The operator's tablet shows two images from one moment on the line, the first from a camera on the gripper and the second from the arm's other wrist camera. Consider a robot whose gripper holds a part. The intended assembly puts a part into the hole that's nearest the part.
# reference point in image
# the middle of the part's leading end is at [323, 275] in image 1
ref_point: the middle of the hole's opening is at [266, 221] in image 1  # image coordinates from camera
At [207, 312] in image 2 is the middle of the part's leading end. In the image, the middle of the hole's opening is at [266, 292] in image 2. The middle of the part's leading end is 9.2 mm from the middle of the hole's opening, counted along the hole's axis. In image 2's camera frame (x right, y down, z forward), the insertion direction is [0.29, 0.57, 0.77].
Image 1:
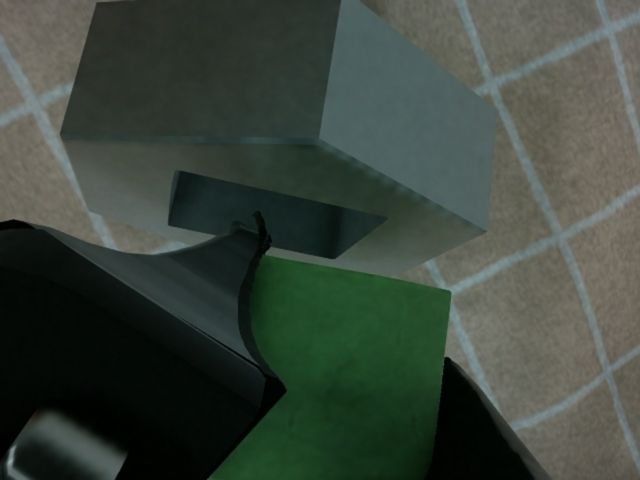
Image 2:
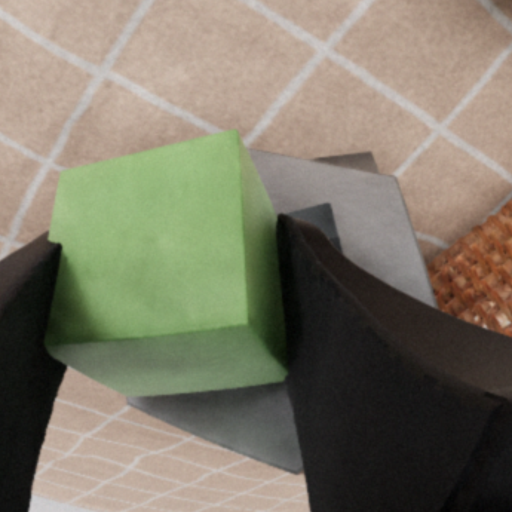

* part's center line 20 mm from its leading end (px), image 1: [306, 387]
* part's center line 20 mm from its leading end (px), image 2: [169, 273]
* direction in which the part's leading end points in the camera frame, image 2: [0.31, 0.62, 0.72]
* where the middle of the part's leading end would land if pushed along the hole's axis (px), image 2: [220, 324]
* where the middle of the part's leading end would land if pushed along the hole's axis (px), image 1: [330, 227]
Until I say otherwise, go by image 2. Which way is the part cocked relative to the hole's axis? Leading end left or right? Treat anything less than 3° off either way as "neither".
neither
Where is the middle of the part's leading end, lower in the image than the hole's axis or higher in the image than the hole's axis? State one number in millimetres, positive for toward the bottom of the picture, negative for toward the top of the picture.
6.4
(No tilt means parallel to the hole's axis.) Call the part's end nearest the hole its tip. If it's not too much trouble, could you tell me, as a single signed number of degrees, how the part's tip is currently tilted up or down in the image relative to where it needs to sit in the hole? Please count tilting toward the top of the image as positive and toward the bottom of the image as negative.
-4°
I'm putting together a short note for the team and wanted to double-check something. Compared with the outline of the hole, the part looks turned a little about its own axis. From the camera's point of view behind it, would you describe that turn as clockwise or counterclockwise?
Clockwise
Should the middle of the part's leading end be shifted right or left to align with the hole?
right
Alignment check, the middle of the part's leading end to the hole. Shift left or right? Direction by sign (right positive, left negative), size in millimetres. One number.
10.5
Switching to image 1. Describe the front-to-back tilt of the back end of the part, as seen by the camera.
Leaning away from the camera
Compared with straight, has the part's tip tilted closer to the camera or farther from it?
Closer to the camera.
